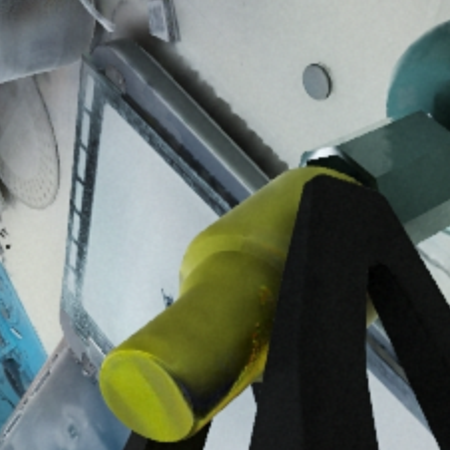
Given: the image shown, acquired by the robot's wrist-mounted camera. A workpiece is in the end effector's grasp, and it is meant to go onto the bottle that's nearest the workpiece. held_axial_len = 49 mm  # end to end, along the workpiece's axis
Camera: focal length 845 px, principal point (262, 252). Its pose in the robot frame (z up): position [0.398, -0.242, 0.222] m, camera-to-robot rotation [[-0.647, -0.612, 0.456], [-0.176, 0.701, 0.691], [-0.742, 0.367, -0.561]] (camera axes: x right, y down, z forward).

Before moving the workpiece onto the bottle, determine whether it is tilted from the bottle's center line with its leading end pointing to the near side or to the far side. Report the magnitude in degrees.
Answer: far side, 11°
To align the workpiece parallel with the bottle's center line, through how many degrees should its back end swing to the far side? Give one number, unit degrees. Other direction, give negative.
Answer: 11
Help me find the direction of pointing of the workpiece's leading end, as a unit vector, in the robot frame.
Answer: [0.22, 0.08, -0.97]
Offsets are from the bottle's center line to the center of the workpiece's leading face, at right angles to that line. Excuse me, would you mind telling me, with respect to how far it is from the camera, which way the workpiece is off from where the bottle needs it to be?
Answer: Too far from the camera
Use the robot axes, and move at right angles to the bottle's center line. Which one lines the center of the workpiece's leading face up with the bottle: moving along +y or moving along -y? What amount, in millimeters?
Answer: -y, 3.5 mm
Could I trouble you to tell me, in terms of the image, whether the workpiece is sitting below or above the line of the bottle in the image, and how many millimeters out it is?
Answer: Below, 4.4 mm
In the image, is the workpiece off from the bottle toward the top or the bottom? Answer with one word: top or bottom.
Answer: bottom
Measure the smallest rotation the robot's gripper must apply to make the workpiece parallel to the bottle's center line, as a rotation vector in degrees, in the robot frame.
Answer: [-4, 13, 0]
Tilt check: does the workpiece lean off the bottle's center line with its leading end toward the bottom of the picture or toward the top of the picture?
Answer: up
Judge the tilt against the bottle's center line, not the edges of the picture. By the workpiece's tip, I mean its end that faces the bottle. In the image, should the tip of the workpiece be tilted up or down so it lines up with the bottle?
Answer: down
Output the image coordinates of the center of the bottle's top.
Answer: (338, 209)
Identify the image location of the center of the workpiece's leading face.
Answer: (332, 241)
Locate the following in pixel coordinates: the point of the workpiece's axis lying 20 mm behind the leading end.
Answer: (267, 296)
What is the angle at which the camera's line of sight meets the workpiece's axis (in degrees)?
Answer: 41°
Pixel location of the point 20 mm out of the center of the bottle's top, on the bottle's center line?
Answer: (252, 251)
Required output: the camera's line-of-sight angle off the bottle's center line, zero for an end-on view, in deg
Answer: 50°
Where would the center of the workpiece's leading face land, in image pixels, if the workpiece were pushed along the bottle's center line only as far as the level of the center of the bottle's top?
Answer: (345, 234)
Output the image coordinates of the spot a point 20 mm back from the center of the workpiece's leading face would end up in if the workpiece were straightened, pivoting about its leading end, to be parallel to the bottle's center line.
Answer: (244, 286)
